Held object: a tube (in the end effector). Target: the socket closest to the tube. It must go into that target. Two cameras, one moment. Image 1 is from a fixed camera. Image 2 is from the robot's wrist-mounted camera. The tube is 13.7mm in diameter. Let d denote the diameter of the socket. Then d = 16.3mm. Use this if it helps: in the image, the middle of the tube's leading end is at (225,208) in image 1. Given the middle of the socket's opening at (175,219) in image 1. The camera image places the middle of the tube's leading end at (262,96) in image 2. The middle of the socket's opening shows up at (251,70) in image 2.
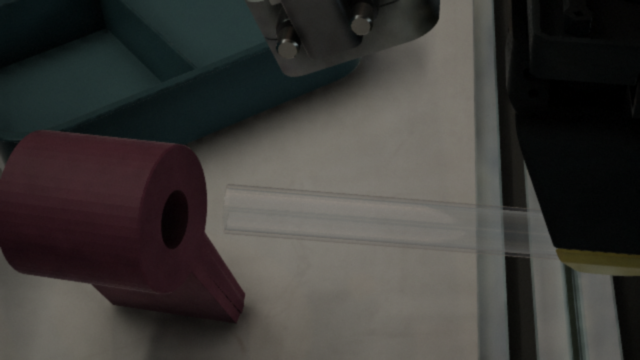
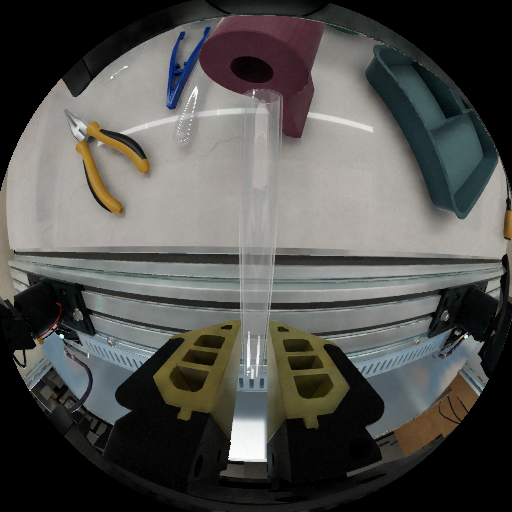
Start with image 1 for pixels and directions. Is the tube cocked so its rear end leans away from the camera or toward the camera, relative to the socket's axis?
Away
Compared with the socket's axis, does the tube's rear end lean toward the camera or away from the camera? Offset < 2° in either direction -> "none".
Away
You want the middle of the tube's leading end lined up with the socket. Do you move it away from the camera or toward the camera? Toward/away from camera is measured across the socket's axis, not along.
Toward
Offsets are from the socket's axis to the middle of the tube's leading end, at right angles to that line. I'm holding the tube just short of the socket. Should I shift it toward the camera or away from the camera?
I should shift it toward the camera.
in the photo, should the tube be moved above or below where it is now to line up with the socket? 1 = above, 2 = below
2
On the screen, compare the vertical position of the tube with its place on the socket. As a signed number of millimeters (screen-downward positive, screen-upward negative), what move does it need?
+4.6 mm
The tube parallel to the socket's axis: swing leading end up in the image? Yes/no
Yes
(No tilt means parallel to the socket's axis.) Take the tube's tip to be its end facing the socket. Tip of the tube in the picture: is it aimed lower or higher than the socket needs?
lower
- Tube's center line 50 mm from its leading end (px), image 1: (408,223)
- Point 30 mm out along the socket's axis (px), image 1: (276,232)
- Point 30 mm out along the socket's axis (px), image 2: (224,133)
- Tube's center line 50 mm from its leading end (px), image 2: (257,233)
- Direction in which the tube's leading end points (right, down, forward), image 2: [0.03, -0.91, -0.41]
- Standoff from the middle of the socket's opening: 12.0 mm
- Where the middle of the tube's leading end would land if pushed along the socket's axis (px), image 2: (271,74)
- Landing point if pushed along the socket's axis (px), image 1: (186,204)
